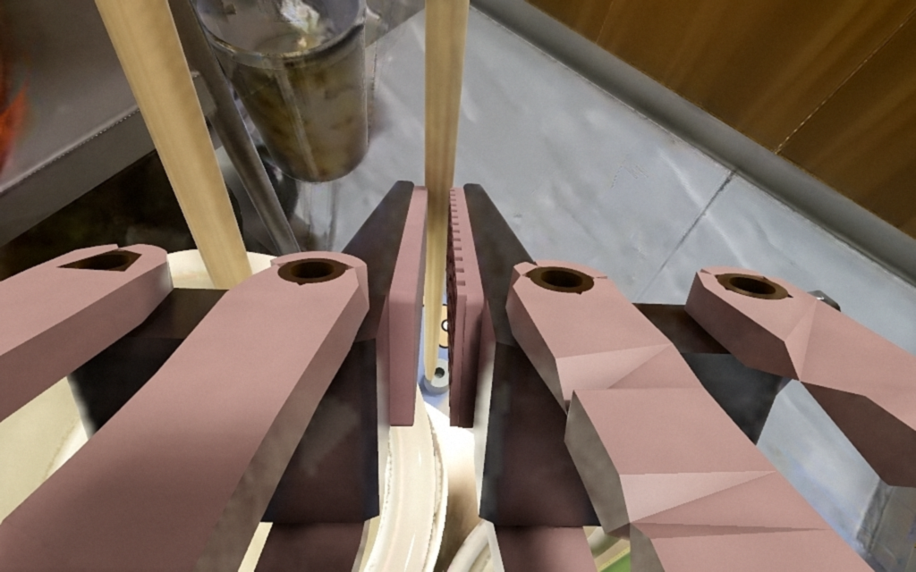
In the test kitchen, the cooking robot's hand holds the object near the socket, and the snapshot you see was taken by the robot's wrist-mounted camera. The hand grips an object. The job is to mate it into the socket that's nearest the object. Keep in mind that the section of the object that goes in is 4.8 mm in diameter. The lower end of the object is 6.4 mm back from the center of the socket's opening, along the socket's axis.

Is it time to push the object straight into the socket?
No. Tilt the object's back end 2° down in the image, pivoting on its bottom. Move the object 4.6 mm right and 4.1 mm up in the image. Then push it straight in.
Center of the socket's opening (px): [439, 372]
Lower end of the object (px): [429, 377]
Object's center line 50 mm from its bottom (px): [431, 338]
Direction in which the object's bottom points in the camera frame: [-0.07, 0.47, 0.88]
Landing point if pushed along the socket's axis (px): [429, 380]
